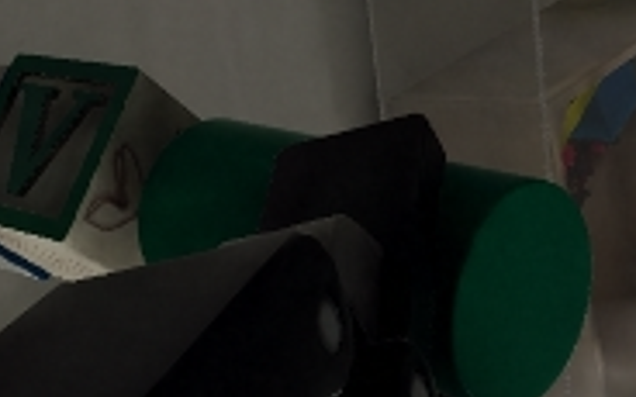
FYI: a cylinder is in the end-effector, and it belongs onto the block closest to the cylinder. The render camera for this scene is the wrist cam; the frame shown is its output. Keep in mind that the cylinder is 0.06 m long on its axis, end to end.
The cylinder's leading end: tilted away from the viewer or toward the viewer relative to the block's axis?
Away

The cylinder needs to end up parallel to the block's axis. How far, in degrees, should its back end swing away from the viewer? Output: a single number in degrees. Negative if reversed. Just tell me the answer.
10

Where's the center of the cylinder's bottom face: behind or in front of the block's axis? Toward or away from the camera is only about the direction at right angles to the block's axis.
Behind
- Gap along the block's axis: 8.0 mm
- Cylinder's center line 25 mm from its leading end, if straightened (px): (338, 234)
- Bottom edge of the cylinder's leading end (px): (186, 297)
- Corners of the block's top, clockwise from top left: (141, 66), (239, 148), (174, 312), (62, 242)
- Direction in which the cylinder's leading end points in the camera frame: [-0.64, -0.04, 0.76]

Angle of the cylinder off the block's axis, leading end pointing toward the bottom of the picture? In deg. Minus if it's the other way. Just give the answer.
-3

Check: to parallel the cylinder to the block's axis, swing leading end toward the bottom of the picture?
Yes
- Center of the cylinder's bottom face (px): (208, 206)
